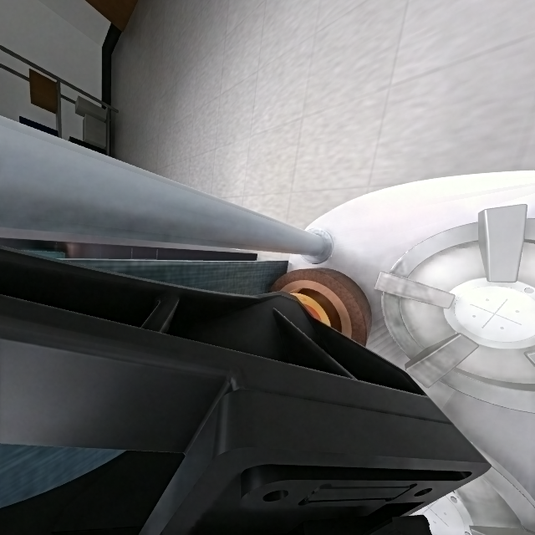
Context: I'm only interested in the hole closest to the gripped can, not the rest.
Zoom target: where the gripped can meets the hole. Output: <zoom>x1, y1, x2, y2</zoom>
<zoom>230, 240, 380, 390</zoom>
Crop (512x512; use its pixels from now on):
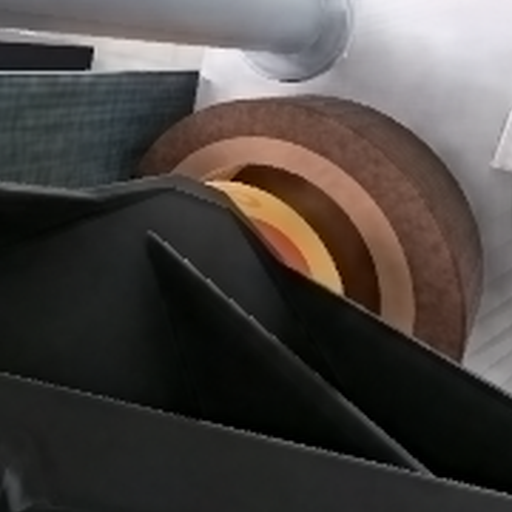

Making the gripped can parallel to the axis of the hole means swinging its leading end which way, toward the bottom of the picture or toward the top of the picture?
up

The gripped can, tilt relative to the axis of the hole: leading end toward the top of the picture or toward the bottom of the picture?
down

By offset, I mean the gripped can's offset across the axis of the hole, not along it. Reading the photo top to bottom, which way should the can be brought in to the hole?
Toward the bottom

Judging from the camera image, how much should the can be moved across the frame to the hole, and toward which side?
3 mm toward the left

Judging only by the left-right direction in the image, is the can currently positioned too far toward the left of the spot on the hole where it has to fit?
No

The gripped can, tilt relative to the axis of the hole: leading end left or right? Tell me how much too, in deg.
2° right
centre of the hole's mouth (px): (258, 278)
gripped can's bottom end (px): (229, 299)
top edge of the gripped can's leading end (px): (233, 181)
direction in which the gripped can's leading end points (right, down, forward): [0.62, 0.04, 0.78]
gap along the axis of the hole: 24 mm
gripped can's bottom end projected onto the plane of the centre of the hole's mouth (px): (266, 273)
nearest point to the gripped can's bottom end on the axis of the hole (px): (220, 304)
